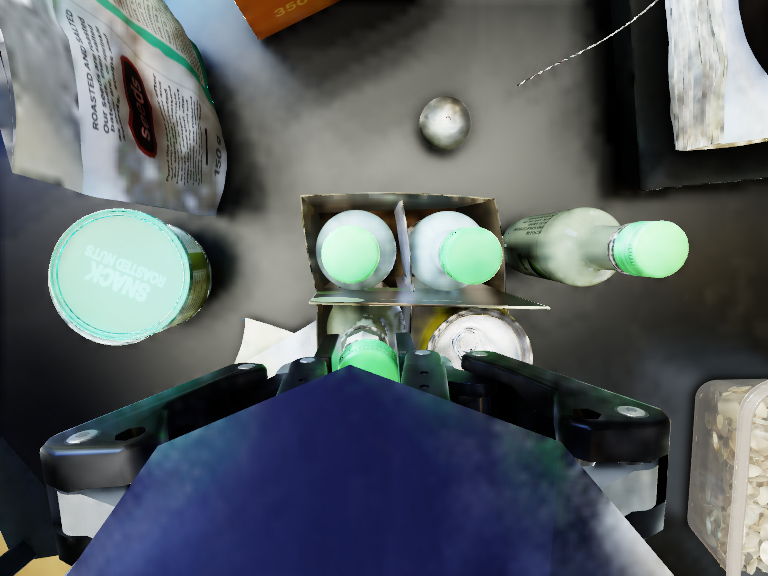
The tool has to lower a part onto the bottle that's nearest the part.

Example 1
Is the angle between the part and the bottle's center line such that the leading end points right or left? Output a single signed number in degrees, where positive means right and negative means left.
0
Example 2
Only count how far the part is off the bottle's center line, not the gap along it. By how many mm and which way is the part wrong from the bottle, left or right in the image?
3 mm right
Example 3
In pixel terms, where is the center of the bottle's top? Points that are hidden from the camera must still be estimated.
x=362, y=359
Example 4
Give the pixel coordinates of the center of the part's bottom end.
x=368, y=368
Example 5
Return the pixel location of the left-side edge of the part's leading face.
x=338, y=365
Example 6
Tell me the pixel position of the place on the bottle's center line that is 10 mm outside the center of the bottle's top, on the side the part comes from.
x=361, y=366
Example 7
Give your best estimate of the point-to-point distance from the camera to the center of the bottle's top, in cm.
19.1 cm
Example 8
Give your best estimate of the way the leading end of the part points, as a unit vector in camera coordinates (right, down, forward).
[-0.03, -0.11, 0.99]
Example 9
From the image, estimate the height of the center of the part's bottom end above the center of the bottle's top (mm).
13 mm
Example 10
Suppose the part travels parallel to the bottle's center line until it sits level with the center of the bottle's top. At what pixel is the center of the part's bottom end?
x=369, y=359
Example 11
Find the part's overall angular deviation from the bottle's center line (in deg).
0°
